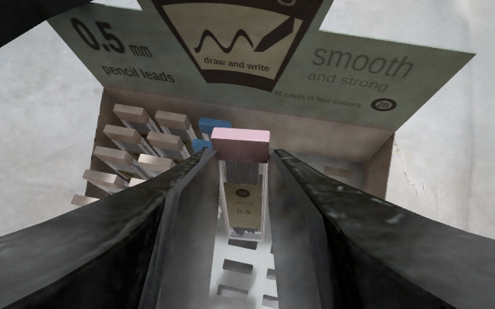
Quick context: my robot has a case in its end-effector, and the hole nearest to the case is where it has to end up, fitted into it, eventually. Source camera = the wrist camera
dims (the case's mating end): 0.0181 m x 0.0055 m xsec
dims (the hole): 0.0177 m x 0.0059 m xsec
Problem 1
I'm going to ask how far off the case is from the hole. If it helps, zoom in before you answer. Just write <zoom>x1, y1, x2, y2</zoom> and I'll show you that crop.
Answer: <zoom>160, 159, 310, 309</zoom>
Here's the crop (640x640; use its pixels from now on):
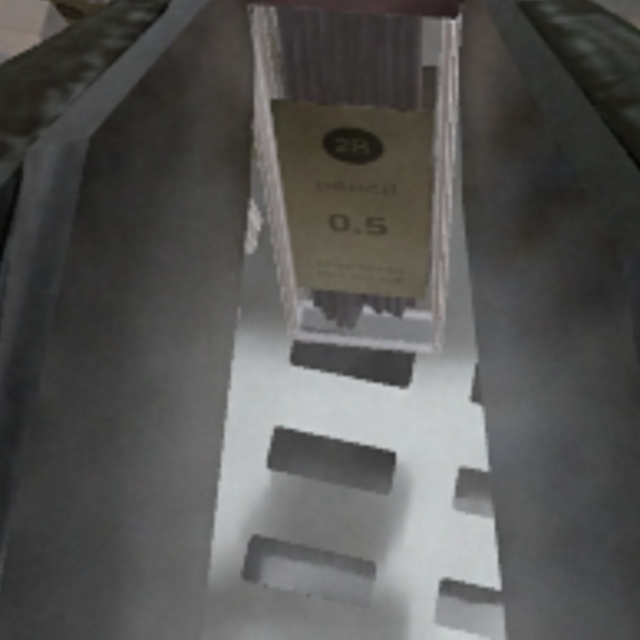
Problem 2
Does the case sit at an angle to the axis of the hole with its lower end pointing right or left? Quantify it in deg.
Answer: Left, 0.9 deg
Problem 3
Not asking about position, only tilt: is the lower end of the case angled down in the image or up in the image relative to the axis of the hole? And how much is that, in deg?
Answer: Down, 16.9 deg
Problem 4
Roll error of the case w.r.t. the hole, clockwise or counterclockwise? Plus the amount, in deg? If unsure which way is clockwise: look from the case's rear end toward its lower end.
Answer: Counterclockwise, 5.6 deg
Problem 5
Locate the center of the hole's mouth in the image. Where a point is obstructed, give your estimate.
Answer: (352, 356)
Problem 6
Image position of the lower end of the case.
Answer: (367, 328)
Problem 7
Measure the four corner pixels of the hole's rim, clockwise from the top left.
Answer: (296, 322), (417, 347), (409, 390), (287, 364)
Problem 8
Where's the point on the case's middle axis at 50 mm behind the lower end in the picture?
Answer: (353, 81)
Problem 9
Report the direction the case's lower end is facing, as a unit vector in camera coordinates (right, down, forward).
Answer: [0.02, 0.65, 0.76]
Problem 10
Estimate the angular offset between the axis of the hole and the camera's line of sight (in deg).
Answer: 7.1 deg
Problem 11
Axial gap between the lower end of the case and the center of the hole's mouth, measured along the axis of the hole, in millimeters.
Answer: Hard to tell when looking along the axis: about 17 to 37 mm. A side view would settle it.
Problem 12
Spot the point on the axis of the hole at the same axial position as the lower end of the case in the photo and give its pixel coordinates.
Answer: (338, 325)
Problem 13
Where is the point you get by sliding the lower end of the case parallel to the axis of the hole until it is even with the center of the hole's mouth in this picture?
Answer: (376, 358)
